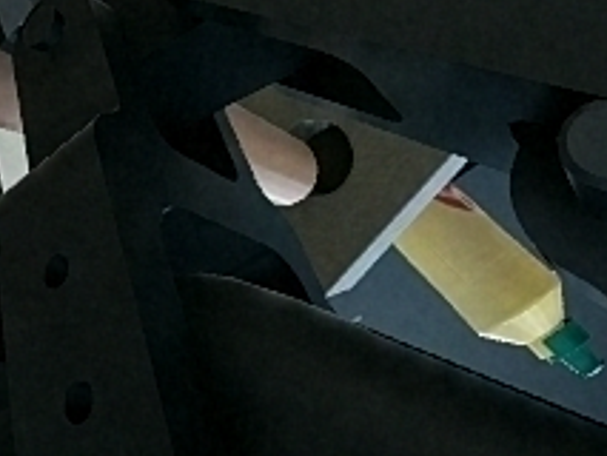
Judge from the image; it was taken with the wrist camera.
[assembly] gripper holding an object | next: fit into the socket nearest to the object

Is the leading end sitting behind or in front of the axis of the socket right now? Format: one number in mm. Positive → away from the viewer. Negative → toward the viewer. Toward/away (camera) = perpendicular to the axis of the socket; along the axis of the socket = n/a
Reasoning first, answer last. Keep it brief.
Leading end at (285, 171), socket at (314, 157)
Gap along the axis ≈ 23.6 mm
Pushed straight in, it lands at (307, 174)
Its miss has a component of 4.1 px away from the viewer
Scale that way ≈ 2.47 px/mm
Offset = 4.1 / 2.47 = 1.7 mm
=> 1.7
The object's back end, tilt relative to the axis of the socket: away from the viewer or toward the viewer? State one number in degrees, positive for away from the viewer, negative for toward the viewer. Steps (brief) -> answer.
Leading end at (285, 171)
30 mm back along its center line: (250, 157)
If it were straight, that would be at (250, 165)
The difference has a component of 1.4 px away from the viewer
At about 2.88 px/mm, that's 1.4 / 2.88 = 0.5 mm
Its back end leans asin(0.5 / 30) = 1° that way, so its leading end points toward the viewer
=> 1
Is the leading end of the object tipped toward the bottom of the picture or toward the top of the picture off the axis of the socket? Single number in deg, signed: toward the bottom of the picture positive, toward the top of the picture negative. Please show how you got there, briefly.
Leading end at (285, 171)
30 mm back along its center line: (250, 157)
If it were straight, that would be at (250, 165)
The difference has a component of 8.7 px toward the top of the picture
At about 3.15 px/mm, that's 8.7 / 3.15 = 2.8 mm
Its back end leans asin(2.8 / 30) = 5° that way, so its leading end points toward the bottom of the picture
=> 5
